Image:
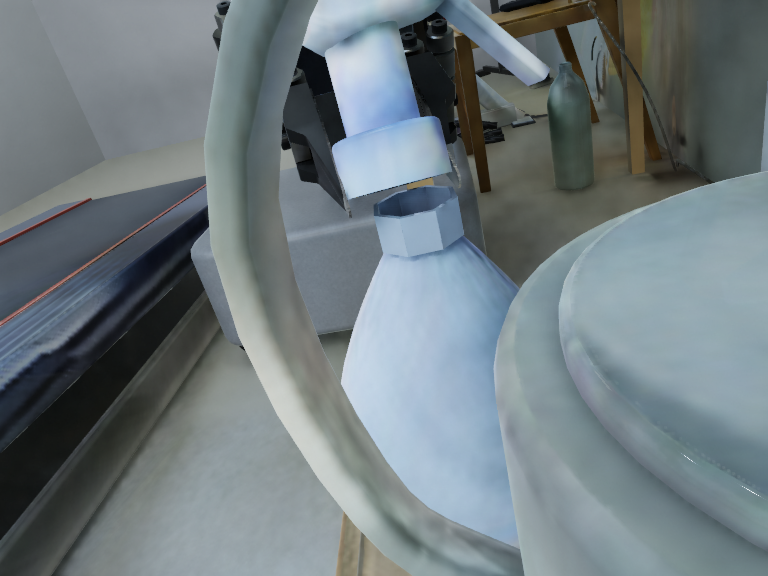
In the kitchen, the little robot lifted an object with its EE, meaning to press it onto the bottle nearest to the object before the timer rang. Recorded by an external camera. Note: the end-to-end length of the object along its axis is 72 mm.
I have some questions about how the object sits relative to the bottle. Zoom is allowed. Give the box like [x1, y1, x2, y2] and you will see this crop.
[230, 0, 600, 370]
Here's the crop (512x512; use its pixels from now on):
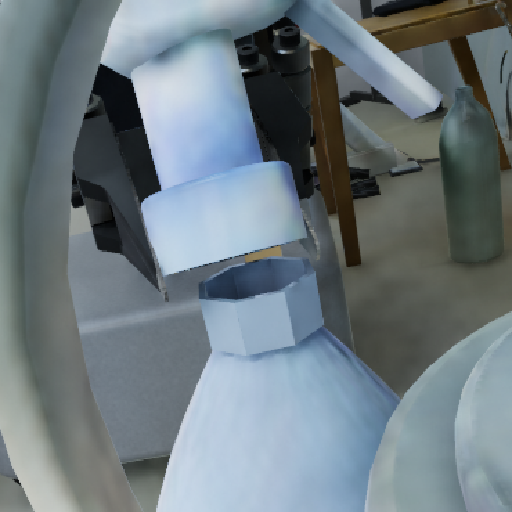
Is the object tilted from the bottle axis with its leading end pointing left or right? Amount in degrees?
right, 2°
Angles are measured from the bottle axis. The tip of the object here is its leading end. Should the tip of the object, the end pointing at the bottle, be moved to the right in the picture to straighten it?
No
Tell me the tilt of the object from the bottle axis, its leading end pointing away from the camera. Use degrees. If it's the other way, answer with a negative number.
-17
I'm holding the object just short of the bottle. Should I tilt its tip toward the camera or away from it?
Away from the camera.
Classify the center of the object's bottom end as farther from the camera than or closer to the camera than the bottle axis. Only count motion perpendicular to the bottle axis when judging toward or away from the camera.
closer
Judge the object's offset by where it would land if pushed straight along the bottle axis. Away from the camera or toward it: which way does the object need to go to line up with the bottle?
away
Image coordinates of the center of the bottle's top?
(254, 278)
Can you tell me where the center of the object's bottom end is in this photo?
(233, 257)
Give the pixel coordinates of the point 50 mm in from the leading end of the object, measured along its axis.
(170, 14)
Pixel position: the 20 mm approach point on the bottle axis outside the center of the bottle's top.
(234, 187)
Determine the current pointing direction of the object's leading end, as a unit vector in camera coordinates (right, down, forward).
[0.26, 0.95, 0.16]
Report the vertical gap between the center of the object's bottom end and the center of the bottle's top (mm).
6.4 mm
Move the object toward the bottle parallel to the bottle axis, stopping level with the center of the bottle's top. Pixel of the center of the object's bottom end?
(239, 285)
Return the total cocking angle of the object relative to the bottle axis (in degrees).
17°
